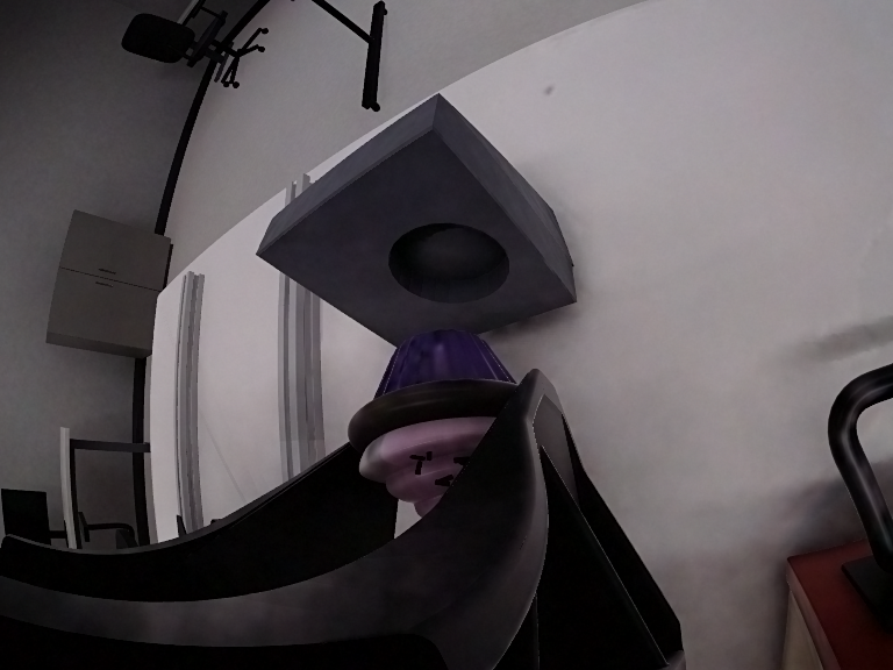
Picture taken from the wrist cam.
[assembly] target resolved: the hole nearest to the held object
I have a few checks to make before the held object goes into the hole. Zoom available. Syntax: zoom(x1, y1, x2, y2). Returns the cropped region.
zoom(310, 200, 690, 580)
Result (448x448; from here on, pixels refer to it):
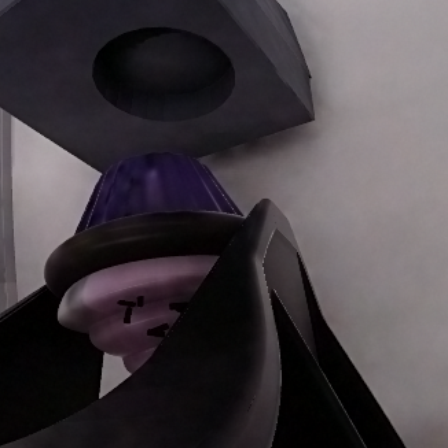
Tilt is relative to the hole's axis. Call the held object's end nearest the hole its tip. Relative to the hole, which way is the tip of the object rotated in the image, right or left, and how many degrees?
Left, 10.1 degrees
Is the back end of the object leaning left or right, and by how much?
Right, 10.1°
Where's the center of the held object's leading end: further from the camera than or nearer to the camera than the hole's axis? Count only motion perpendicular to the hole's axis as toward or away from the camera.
Further
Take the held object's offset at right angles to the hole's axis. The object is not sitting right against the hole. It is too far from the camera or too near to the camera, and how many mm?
Too far from the camera, by 4 mm.
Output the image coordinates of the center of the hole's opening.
(163, 79)
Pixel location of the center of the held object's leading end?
(153, 180)
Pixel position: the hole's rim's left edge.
(91, 73)
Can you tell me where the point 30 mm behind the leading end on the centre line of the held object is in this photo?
(166, 291)
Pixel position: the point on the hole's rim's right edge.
(234, 86)
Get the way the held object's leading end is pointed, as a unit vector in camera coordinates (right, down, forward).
[-0.11, -0.84, 0.53]
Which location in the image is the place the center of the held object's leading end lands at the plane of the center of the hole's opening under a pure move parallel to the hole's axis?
(161, 87)
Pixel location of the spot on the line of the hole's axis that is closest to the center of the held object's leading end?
(155, 173)
